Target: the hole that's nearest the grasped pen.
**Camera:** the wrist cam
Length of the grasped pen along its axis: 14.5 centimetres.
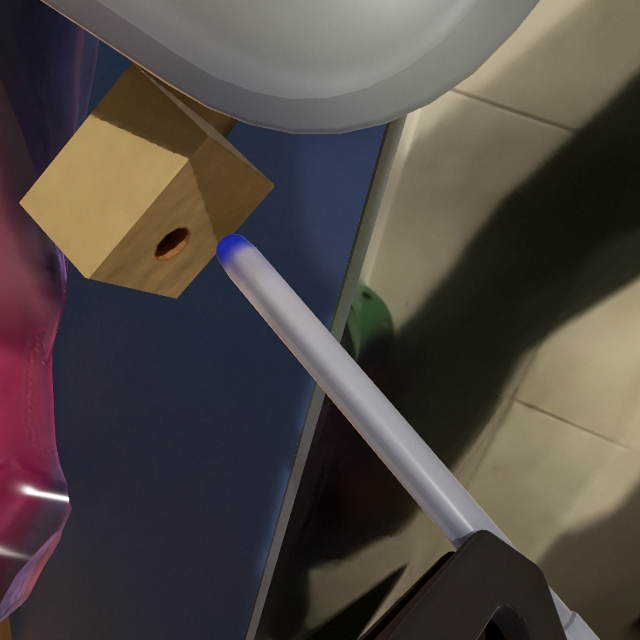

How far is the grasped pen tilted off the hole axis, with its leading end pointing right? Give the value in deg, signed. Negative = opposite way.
4
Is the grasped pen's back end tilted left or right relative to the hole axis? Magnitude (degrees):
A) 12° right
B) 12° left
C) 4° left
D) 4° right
C
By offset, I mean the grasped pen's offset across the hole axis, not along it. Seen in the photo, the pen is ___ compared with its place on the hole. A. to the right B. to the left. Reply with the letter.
A
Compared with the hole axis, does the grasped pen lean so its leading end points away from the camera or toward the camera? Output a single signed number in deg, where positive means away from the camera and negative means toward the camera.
0
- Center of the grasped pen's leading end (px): x=226, y=242
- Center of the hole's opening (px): x=172, y=244
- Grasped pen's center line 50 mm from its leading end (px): x=369, y=411
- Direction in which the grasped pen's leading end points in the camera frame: [-0.63, -0.73, 0.27]
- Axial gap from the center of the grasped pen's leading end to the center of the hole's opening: 9.0 mm
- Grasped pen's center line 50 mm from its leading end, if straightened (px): x=381, y=400
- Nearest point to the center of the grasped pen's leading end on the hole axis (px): x=197, y=269
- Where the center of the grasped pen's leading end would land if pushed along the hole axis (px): x=201, y=217
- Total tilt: 4°
